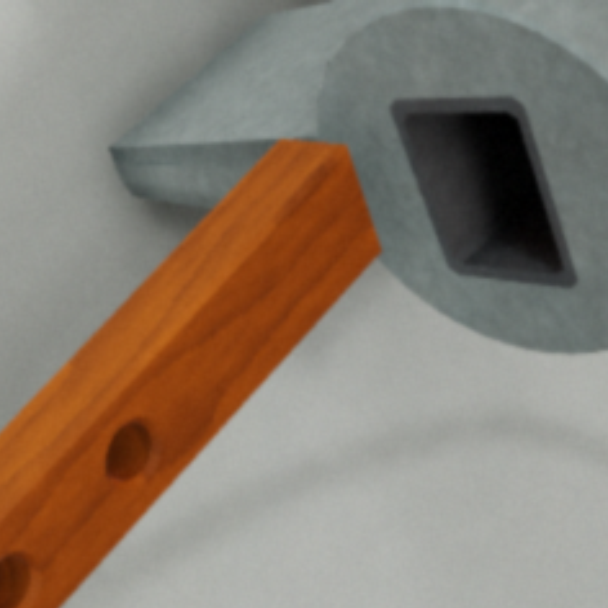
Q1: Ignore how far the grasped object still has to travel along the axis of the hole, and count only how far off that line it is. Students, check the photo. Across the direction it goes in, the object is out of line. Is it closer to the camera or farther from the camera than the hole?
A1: Farther
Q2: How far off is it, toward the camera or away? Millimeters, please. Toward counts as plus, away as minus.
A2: -7 mm
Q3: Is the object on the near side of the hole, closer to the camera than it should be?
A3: No
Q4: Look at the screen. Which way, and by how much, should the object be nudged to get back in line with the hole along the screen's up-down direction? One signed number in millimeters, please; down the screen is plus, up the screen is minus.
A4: +12 mm
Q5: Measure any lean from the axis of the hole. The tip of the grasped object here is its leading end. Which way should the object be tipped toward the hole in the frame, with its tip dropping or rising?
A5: dropping
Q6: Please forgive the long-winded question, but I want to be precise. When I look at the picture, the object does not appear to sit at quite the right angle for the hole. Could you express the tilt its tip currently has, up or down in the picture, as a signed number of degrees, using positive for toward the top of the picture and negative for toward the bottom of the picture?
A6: +4°
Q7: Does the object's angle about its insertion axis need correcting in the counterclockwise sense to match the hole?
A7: Yes.
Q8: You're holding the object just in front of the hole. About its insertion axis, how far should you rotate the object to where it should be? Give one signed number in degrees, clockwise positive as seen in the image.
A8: -7°
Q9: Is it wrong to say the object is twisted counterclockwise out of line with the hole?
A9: Yes
